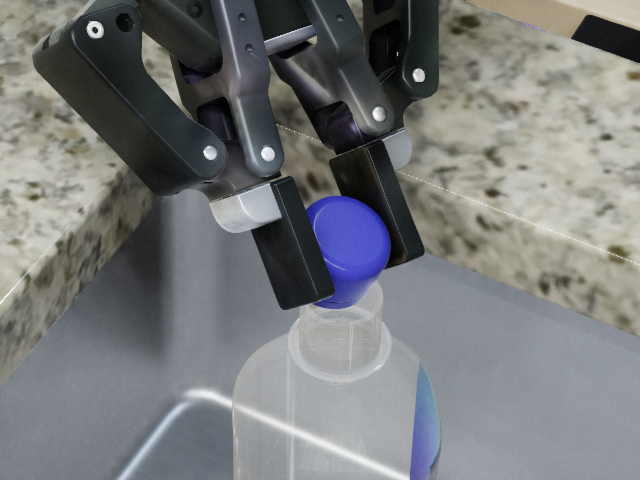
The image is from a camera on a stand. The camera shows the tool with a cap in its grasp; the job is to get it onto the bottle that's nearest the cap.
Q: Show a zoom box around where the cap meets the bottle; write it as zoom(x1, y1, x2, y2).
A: zoom(230, 230, 410, 410)
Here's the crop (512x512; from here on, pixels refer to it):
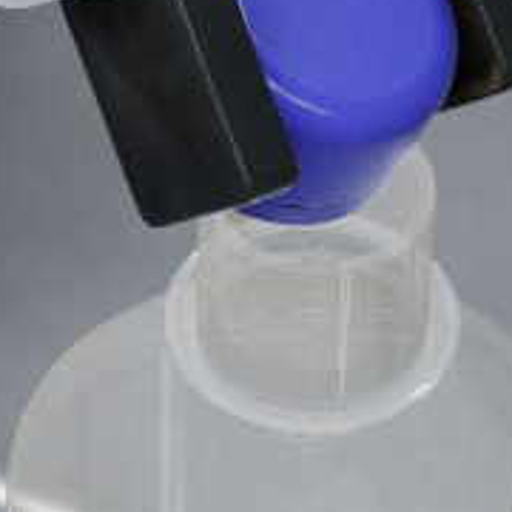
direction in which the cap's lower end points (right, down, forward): [-0.35, 0.50, 0.80]
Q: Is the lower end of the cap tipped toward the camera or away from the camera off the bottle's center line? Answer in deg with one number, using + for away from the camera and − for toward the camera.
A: 12
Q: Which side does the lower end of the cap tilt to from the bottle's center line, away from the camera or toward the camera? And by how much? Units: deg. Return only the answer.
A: away, 12 degrees
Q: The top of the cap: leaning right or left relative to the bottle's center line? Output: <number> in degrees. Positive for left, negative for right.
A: -20
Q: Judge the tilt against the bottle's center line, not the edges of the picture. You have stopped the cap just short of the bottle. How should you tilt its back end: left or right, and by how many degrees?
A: Left, 20°
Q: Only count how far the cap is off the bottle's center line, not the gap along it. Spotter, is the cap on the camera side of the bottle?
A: No
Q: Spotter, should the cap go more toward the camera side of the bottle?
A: Yes
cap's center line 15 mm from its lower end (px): (321, 32)
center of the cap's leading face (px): (271, 102)
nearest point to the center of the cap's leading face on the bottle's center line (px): (319, 136)
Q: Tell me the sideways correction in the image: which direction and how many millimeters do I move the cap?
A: Right, 5.2 mm
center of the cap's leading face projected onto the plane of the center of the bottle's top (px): (269, 153)
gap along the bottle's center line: 7.8 mm
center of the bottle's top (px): (317, 187)
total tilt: 23 degrees
